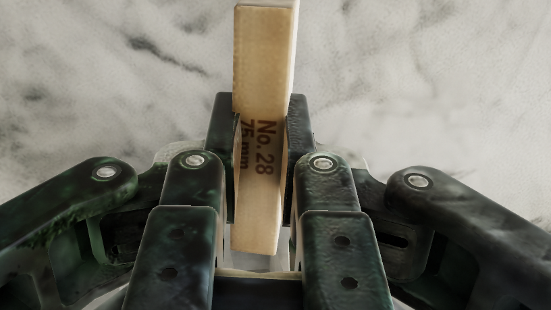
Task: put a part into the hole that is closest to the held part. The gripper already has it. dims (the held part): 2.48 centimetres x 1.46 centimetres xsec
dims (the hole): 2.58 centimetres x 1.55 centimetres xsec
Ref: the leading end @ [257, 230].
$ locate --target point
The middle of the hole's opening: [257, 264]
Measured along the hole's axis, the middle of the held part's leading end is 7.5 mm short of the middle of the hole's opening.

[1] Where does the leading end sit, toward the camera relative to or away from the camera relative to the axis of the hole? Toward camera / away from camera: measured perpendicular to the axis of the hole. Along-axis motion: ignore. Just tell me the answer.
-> Away
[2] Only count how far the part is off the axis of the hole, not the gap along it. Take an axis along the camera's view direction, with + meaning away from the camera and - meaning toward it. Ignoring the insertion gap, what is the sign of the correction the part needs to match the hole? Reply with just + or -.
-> -
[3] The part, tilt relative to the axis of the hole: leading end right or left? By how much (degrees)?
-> Right, 1°
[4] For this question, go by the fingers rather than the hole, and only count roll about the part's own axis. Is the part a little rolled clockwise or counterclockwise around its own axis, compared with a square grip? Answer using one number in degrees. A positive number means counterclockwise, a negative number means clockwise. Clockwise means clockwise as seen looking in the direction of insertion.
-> -7
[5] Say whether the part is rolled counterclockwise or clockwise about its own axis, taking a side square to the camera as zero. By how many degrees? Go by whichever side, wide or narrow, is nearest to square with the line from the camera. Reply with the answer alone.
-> Clockwise, 6°
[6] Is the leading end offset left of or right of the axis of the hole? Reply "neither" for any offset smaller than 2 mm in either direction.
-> neither
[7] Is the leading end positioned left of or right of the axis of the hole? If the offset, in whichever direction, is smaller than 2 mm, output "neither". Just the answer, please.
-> neither
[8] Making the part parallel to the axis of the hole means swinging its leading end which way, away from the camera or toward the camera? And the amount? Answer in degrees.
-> Away, 1°
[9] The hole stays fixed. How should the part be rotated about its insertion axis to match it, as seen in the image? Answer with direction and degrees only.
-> counterclockwise 19 degrees
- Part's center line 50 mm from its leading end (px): [264, 87]
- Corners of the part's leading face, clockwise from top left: [241, 207], [282, 211], [275, 257], [229, 251]
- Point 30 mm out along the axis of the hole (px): [262, 187]
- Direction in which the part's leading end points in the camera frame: [-0.01, 0.86, 0.50]
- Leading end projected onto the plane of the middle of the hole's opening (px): [256, 247]
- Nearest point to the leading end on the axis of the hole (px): [258, 246]
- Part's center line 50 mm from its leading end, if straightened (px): [266, 89]
